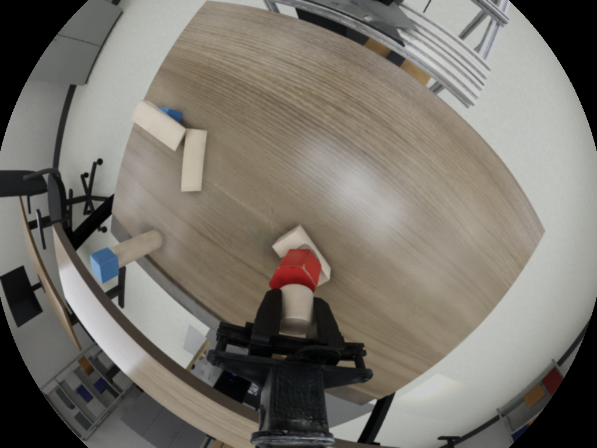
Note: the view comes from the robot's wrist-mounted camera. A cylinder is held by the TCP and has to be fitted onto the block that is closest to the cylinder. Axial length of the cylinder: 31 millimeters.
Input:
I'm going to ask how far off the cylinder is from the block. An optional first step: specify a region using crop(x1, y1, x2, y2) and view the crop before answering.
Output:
crop(240, 260, 350, 370)
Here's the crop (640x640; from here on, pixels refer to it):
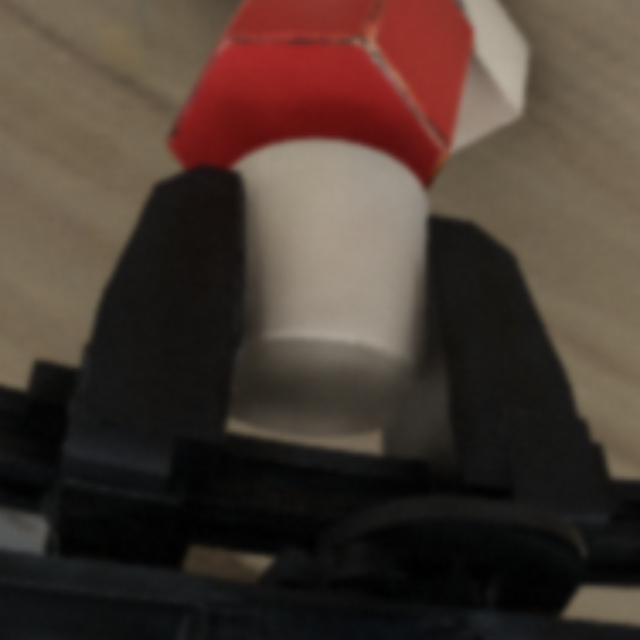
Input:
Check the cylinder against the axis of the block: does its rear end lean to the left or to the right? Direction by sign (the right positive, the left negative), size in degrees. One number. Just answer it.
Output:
14
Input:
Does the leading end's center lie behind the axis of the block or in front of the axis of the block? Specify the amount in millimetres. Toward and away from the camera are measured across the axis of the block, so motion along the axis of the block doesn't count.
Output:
Behind, 2 mm
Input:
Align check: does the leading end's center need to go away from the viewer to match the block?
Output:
No
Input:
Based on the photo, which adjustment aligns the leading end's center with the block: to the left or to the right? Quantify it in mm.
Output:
Left, 5 mm
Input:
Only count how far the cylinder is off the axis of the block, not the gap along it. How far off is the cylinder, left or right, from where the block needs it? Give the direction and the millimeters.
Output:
5 mm right
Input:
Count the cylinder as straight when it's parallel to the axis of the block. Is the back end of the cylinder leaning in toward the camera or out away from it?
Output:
away
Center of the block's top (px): (302, 151)
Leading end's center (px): (323, 200)
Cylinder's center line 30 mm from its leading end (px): (310, 387)
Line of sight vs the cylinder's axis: 54°
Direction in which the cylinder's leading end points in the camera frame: [0.04, -0.57, 0.82]
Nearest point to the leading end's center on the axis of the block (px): (292, 176)
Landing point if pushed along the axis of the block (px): (333, 175)
